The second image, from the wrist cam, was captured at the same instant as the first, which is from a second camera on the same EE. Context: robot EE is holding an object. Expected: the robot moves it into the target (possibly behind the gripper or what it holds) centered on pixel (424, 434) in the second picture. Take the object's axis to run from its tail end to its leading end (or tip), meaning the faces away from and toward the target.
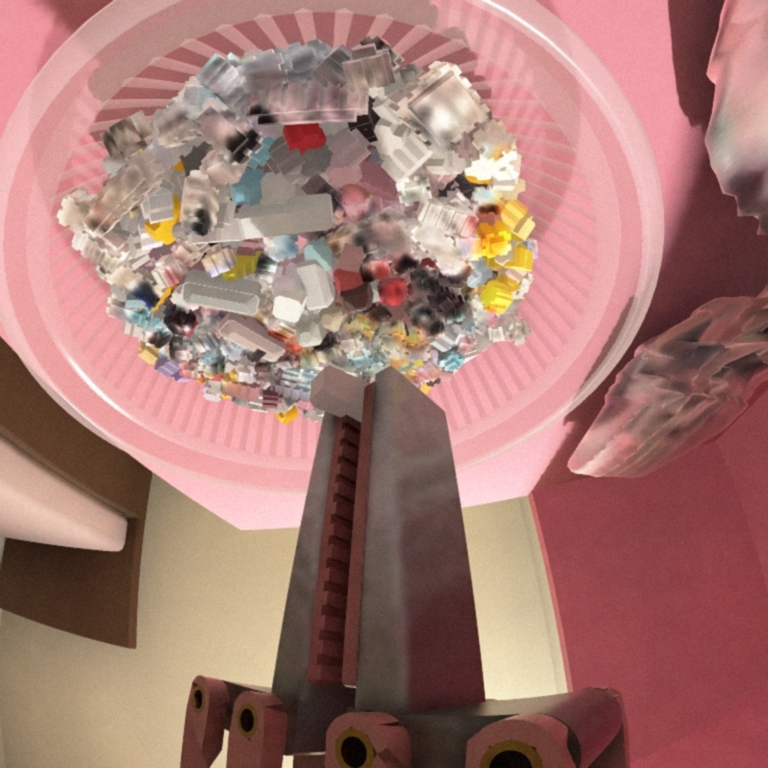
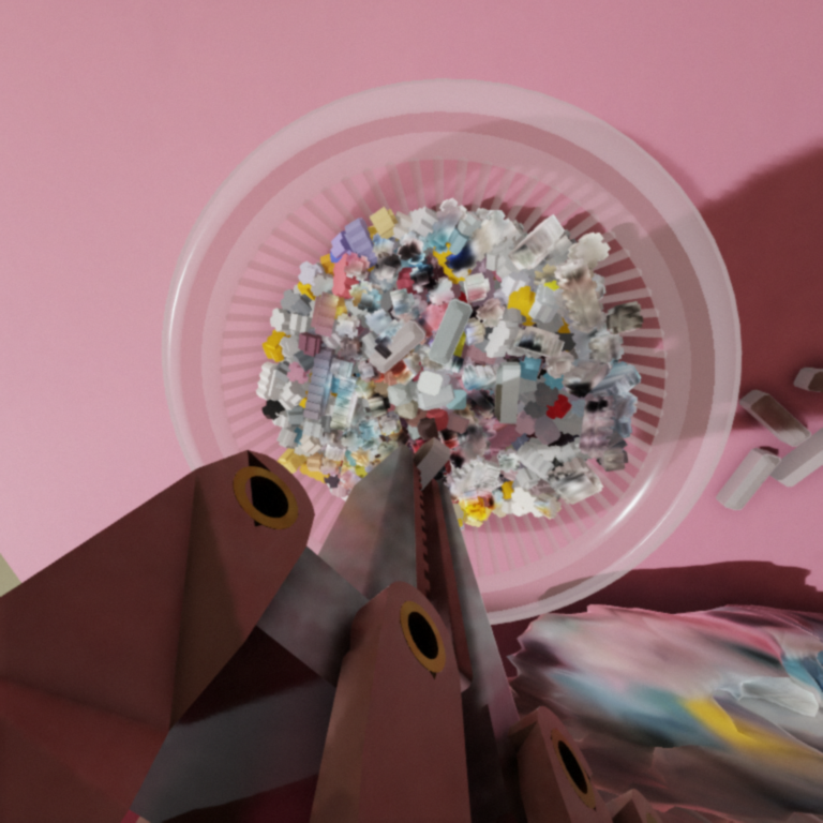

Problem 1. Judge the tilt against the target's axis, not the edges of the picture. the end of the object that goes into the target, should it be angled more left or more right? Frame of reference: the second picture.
right
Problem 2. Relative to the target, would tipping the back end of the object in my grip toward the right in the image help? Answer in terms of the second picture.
No
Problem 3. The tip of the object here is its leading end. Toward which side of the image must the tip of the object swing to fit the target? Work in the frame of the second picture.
Right
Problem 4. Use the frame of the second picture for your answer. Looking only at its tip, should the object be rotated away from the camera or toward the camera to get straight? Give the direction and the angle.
Toward the camera, 4°
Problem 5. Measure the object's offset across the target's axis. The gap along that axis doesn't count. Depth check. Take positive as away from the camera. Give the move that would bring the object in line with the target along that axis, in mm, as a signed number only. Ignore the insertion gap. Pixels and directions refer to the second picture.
-8.1
